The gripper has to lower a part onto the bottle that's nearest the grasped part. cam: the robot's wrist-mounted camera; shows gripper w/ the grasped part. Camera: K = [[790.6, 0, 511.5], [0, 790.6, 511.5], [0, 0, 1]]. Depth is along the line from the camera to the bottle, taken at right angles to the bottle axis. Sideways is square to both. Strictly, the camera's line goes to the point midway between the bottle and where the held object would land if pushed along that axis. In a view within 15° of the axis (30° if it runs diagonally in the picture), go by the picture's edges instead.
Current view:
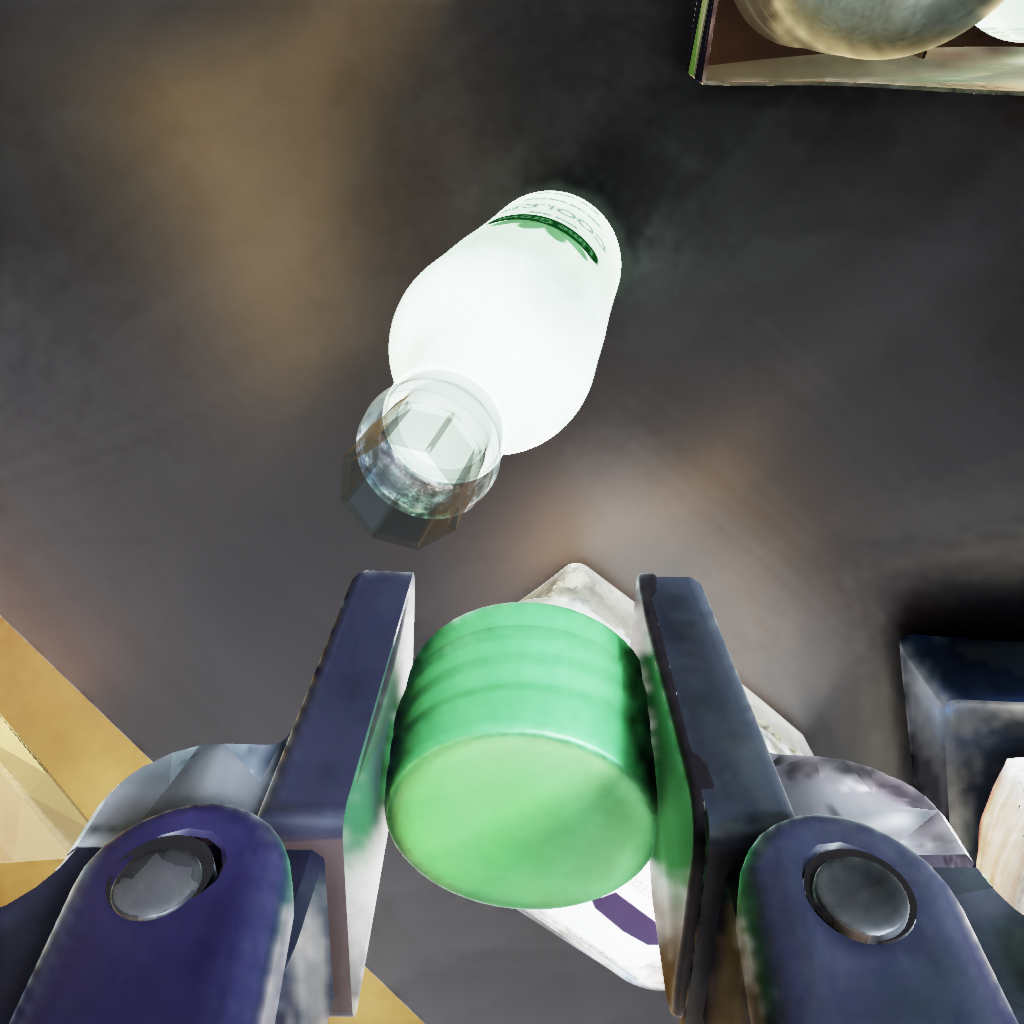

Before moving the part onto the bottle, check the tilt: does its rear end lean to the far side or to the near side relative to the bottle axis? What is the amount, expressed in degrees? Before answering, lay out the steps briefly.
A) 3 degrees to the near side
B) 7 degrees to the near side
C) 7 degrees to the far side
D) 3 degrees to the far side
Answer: Leading end at (529, 691)
10 mm back along its center line: (524, 763)
If it were straight, that would be at (511, 762)
The difference has a component of 3.6 px to the near side
At about 7.28 px/mm, that's 3.6 / 7.28 = 0.5 mm
Its rear end leans asin(0.5 / 10) = 3° that way, so its leading end points to the far side
Answer: A
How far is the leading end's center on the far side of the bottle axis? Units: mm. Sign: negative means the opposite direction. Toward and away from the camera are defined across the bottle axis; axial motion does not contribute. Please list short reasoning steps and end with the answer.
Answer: Leading end at (529, 691), bottle at (399, 494)
Gap along the axis ≈ 42.7 mm
Pushed straight on, it lands at (578, 500)
Its miss has a component of 69.1 px to the near side
Scale that way ≈ 5.42 px/mm
Offset = 69.1 / 5.42 = 12.7 mm
Answer: -12.7
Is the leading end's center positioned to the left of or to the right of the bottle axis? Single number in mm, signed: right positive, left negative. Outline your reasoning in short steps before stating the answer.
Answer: Leading end at (529, 691), bottle at (399, 494)
Gap along the axis ≈ 42.7 mm
Pushed straight on, it lands at (578, 500)
Its miss has a component of 164.2 px right
Scale that way ≈ 6.39 px/mm
Offset = 164.2 / 6.39 = 25.7 mm
Answer: +25.7
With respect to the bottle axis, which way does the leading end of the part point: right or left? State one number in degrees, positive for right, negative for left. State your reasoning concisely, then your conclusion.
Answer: Leading end at (529, 691)
10 mm back along its center line: (524, 763)
If it were straight, that would be at (511, 762)
The difference has a component of 12.3 px right
At about 10.3 px/mm, that's 12.3 / 10.3 = 1.2 mm
Its rear end leans asin(1.2 / 10) = 7° that way, so its leading end points left
Answer: -7
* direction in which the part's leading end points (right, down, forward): [0.06, -0.50, 0.86]
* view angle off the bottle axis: 35 degrees
